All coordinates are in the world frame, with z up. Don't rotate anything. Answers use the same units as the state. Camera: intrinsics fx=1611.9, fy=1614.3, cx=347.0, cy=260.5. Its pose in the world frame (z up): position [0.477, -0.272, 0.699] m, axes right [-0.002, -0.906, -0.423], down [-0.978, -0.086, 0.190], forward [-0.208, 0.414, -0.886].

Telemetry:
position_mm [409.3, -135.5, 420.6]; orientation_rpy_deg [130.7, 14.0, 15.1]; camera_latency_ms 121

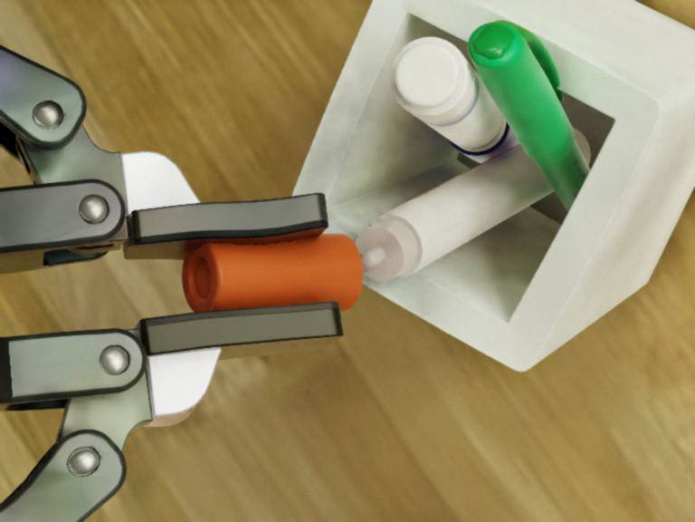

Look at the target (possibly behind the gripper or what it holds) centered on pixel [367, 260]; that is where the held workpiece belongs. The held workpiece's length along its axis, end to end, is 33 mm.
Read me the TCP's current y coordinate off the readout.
-135.5 mm
